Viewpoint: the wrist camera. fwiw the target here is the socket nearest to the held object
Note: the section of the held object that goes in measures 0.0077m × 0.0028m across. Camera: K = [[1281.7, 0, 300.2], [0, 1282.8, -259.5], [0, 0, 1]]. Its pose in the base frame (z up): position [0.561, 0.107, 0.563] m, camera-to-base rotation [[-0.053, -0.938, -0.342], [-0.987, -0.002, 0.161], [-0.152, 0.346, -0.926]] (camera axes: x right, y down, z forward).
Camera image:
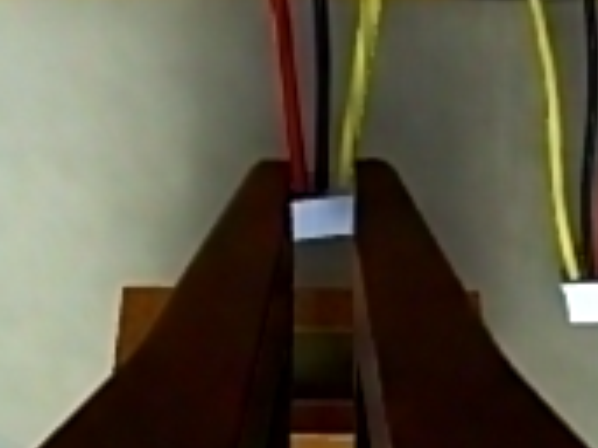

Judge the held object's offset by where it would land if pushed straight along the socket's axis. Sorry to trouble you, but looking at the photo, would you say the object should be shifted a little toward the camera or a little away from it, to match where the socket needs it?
toward
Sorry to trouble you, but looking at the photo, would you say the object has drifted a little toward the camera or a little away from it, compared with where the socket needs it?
away
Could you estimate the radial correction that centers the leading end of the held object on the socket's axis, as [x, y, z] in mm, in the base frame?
[-1.4, -0.4, 4.6]
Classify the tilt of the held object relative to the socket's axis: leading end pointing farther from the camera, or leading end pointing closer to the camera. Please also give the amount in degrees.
farther, 1°
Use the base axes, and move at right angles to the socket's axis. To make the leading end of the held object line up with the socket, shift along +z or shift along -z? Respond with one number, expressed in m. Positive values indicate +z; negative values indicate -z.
0.0046
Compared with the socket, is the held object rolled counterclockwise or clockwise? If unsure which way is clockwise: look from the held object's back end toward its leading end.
counterclockwise
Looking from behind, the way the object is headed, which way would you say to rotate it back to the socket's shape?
Clockwise.
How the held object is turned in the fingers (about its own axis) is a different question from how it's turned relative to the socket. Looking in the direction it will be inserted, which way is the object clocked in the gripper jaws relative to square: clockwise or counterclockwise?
Counterclockwise
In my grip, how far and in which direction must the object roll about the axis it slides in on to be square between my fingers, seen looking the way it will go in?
9° clockwise
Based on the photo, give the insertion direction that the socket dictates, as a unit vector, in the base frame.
[-0.95, 0.12, -0.27]
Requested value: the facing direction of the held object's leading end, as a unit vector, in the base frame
[-0.95, 0.11, -0.30]
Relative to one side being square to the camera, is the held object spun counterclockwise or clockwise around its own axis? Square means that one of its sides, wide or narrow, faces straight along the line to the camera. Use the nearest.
counterclockwise
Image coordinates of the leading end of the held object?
(320, 225)
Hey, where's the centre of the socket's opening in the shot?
(312, 365)
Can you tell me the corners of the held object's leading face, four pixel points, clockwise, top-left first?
(283, 215), (352, 206), (357, 235), (287, 244)
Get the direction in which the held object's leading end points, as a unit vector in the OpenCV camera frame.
[-0.01, 0.78, 0.62]
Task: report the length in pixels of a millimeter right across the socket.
10.9
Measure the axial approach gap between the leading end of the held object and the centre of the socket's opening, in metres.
0.0149 m
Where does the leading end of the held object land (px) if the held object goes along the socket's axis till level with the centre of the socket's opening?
(314, 315)
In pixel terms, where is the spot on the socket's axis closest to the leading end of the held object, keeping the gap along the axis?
(318, 276)
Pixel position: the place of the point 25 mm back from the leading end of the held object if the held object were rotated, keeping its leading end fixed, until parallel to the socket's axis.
(332, 36)
